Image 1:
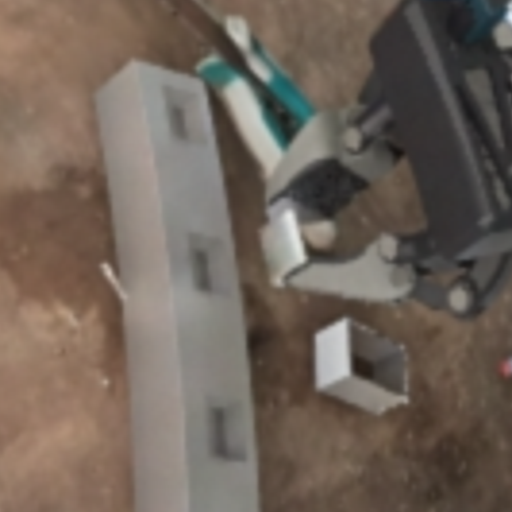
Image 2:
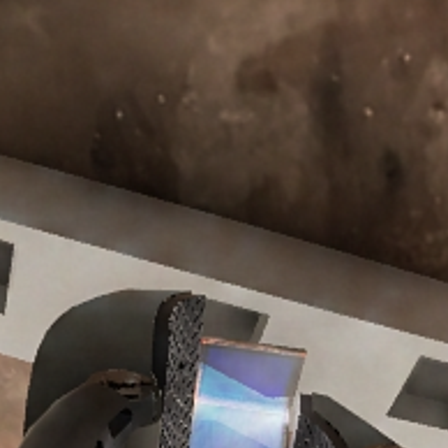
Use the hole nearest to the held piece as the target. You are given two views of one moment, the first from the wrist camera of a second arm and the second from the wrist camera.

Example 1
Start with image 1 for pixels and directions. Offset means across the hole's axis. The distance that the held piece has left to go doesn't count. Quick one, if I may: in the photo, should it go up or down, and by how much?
Up, 11.9 mm
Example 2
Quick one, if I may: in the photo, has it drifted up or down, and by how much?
Down, 11.9 mm
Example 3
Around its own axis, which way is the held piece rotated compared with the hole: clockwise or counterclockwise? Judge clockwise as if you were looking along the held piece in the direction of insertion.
counterclockwise
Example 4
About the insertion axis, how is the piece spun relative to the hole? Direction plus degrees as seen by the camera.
CCW 8.4°
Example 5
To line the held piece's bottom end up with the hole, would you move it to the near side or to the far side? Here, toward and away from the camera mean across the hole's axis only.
near side
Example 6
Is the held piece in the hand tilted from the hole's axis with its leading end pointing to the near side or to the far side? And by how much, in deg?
far side, 3.7 deg
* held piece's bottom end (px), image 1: (281, 257)
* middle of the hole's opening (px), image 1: (209, 264)
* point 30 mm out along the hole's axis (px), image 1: (258, 233)
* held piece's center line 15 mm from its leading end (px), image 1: (305, 241)
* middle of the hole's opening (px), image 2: (210, 337)
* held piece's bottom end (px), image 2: (246, 376)
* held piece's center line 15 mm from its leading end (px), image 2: (243, 431)
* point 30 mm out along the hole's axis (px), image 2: (200, 422)
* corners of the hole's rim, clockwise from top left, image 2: (175, 289), (270, 315), (243, 381), (154, 357)
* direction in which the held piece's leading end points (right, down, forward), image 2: [0.06, -0.58, 0.81]
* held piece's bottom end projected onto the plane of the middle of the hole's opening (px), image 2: (251, 299)
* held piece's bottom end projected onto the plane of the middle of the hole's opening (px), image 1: (235, 284)
